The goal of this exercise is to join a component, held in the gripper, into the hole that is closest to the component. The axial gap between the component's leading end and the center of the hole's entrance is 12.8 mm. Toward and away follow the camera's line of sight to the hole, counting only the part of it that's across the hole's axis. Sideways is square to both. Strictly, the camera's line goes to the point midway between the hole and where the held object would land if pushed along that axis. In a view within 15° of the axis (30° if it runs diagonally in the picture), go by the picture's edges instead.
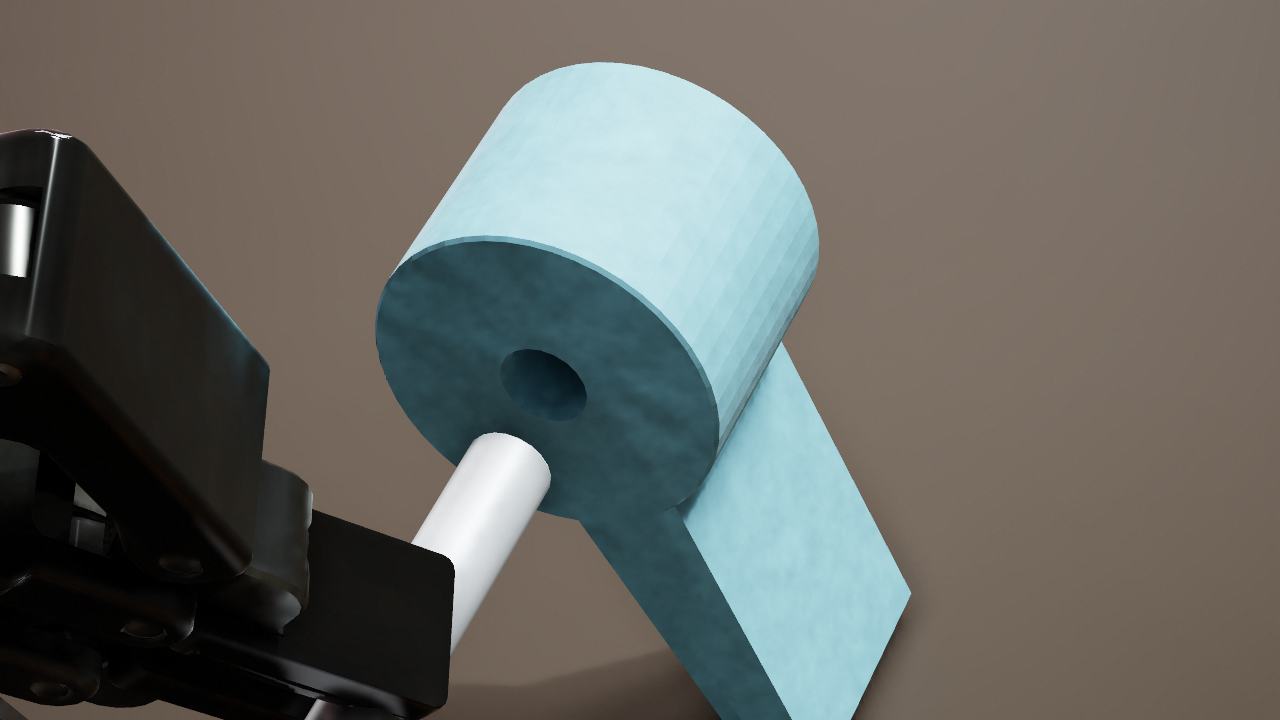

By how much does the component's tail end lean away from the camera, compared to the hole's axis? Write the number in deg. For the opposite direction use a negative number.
0

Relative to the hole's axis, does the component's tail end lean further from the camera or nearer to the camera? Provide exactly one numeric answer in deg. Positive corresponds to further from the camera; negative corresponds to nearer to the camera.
0

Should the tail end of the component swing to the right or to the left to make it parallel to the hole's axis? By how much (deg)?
0°

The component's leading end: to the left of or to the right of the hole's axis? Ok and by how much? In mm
right, 1.8 mm

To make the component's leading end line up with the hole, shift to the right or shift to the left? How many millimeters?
left, 1.8 mm

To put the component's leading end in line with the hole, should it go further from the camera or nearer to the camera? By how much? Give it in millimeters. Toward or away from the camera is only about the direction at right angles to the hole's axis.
nearer, 2.9 mm

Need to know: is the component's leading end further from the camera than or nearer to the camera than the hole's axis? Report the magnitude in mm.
further, 2.9 mm

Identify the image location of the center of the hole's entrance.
[543, 385]

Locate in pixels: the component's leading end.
[510, 464]

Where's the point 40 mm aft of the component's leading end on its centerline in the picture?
[388, 671]

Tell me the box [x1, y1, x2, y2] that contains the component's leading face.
[469, 431, 551, 498]

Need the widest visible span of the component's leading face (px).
90 px

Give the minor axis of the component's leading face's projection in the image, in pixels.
57 px

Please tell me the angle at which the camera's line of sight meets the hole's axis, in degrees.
49°

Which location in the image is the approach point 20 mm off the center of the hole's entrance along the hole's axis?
[485, 481]

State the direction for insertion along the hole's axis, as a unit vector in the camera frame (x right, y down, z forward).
[0.37, -0.64, 0.67]

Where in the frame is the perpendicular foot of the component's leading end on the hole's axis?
[506, 446]

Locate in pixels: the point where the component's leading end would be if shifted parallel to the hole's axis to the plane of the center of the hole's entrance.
[547, 404]
